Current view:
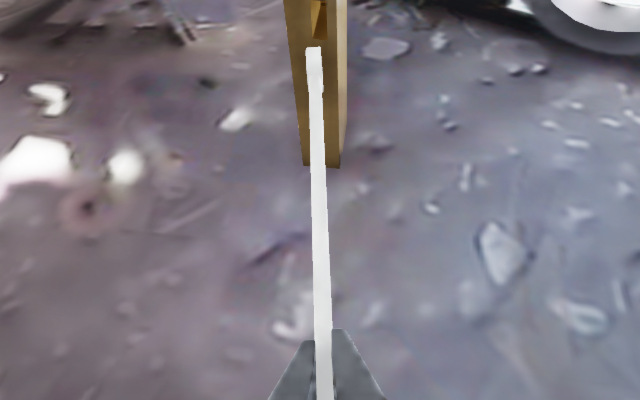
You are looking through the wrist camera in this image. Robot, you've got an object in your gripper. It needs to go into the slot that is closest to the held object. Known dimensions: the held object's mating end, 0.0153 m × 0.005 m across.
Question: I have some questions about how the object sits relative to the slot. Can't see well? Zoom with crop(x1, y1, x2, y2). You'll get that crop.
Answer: crop(180, 0, 450, 270)
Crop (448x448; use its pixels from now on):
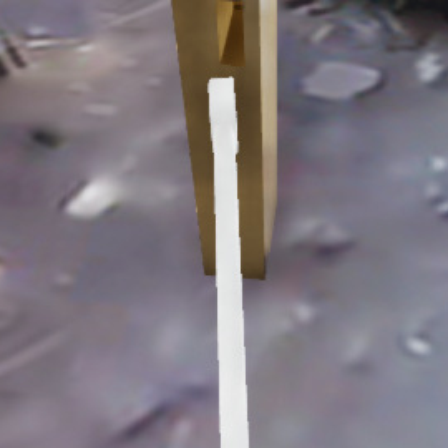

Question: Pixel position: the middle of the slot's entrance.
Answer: [230, 34]

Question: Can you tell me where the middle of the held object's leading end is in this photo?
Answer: [222, 93]

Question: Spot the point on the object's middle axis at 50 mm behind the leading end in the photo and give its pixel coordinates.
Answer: [229, 275]

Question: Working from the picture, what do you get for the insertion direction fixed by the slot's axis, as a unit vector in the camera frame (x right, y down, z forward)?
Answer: [0.14, -0.82, 0.55]

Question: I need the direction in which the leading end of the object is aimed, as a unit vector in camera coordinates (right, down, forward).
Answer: [-0.03, -0.83, 0.56]

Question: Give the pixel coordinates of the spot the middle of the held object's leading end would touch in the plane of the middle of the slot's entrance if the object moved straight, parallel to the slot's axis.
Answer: [230, 59]

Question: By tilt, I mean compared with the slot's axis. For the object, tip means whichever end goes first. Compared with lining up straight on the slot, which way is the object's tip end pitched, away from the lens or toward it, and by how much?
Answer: Away from the lens, 2°

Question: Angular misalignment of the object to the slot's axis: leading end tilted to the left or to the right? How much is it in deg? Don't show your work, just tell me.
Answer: left, 9°

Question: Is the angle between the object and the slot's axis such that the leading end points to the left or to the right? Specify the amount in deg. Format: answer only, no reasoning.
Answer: left, 9°

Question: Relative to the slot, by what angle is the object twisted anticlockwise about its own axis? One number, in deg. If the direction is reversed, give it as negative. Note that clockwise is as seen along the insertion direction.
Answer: 1

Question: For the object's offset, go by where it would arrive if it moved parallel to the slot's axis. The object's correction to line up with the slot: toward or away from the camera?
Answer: Toward

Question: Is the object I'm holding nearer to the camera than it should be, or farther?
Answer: It's farther than it should be.

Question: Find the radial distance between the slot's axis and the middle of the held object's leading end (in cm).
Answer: 0.62 cm
